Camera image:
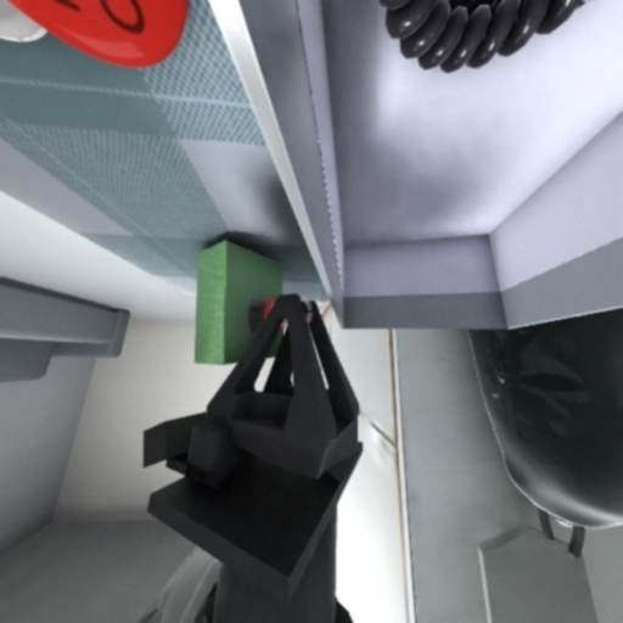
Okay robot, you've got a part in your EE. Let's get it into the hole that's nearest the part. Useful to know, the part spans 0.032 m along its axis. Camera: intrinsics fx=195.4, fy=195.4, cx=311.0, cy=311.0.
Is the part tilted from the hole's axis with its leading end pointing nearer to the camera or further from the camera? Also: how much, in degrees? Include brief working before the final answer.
If it were straight, the part would be seen about 46° from end-on
It's seen about 46° from end-on
Its rear end leans 46 - 46 = 0°
Final answer: 0°
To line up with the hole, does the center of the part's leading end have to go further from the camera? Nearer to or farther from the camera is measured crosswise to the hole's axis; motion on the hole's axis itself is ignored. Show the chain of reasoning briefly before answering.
Leading end at [273, 315], hole at [260, 316]
Gap along the axis ≈ 19.6 mm
Pushed straight in, it lands at [254, 317]
Its miss has a component of 6.1 px nearer to the camera
Scale that way ≈ 0.99 px/mm
Offset = 6.1 / 0.99 = 6.2 mm
Final answer: Yes
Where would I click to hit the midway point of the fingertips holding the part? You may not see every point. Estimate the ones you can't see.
[298, 298]
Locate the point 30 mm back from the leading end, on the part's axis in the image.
[308, 311]
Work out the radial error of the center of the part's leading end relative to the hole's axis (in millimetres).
6.2 mm
